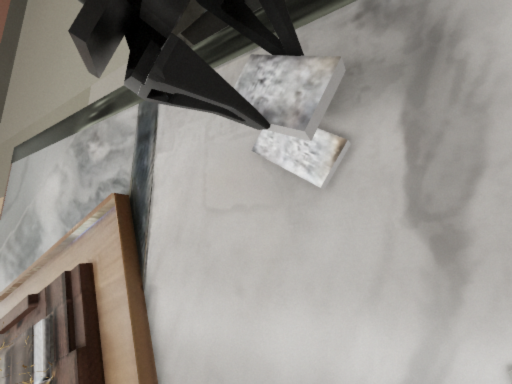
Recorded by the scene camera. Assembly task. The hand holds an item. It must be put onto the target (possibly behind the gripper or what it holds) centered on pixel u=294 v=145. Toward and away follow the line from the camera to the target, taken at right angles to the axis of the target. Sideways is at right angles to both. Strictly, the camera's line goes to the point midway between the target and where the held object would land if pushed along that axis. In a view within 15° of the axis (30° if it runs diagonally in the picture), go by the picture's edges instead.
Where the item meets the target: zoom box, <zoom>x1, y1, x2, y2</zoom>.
<zoom>190, 0, 460, 270</zoom>
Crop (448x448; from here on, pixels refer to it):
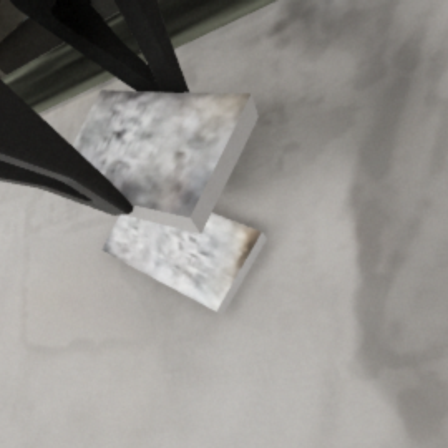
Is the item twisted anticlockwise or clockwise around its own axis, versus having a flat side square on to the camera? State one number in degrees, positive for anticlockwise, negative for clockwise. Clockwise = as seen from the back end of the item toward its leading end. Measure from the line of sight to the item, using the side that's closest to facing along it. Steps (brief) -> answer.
Across its leading end, its midline runs from [125, 215] to [177, 112]
Square to the camera, that would run from [105, 200] to [202, 123]
So it's rolled about 35° anticlockwise
So: 35
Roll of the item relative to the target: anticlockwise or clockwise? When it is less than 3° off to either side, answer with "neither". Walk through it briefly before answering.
Across its leading end, its midline runs from [125, 215] to [177, 112]
Matched to the target, that would run from [120, 213] to [183, 113]
So it's rolled about 8° anticlockwise
So: anticlockwise
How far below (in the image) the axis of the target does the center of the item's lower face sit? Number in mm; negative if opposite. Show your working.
Leading end at [151, 163], target at [172, 242]
Gap along the axis ≈ 47.5 mm
Pushed straight on, it lands at [193, 206]
Its miss has a component of 39.9 px toward the top of the picture
Scale that way ≈ 1.99 px/mm
Offset = 39.9 / 1.99 = 20.1 mm
So: -20.1
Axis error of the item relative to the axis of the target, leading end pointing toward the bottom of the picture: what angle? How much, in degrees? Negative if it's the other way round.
7
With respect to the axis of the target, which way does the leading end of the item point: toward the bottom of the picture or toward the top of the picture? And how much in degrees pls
down, 7°
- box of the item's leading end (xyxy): [66, 108, 258, 234]
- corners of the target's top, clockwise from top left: [135, 183], [263, 231], [216, 312], [100, 250]
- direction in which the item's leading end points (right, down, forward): [0.50, 0.30, 0.81]
